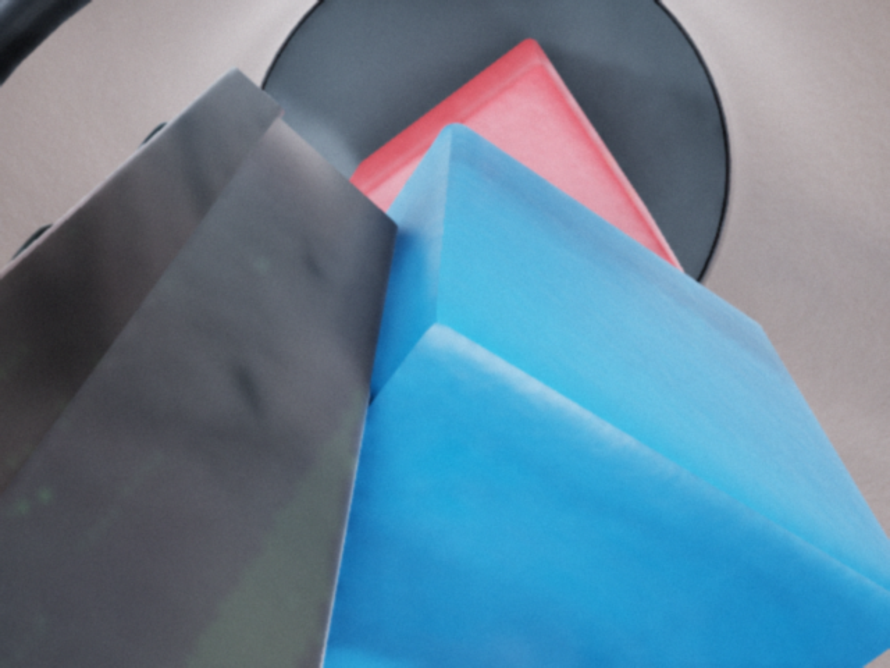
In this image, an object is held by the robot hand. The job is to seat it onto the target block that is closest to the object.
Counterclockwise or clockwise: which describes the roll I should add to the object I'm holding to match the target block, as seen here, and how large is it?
Clockwise, 20°.

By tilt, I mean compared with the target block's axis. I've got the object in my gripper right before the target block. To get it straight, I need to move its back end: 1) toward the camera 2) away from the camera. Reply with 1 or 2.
1

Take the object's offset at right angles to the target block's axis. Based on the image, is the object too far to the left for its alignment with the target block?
Yes

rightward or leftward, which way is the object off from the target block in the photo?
leftward

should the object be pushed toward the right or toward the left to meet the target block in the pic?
toward the right

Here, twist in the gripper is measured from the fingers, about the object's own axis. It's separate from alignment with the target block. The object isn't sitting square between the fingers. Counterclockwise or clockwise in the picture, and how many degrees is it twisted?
Counterclockwise, 11°

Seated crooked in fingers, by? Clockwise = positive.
-11°
